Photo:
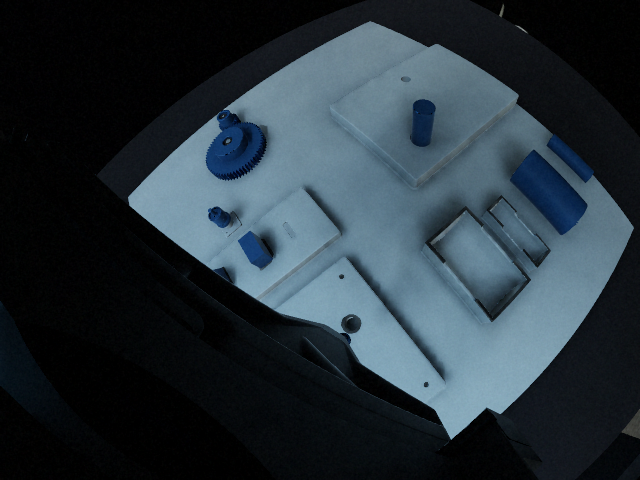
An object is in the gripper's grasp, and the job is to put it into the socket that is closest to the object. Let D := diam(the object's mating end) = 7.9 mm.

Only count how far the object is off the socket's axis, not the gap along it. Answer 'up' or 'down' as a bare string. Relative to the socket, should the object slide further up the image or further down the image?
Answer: up
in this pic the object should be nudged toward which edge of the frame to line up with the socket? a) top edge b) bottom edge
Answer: a
